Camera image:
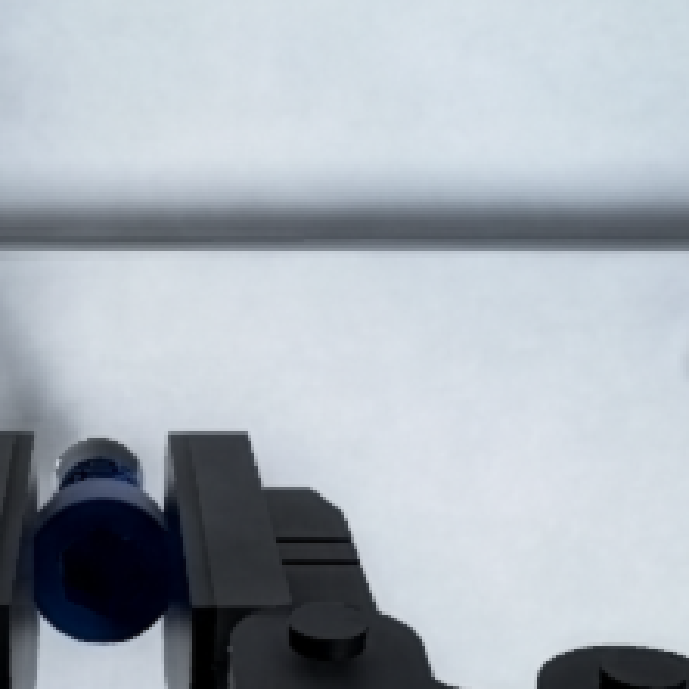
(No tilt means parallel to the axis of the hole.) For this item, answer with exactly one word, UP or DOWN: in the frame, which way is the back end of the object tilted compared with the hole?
UP
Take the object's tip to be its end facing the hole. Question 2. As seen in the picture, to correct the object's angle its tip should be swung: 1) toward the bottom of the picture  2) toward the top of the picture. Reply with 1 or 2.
2
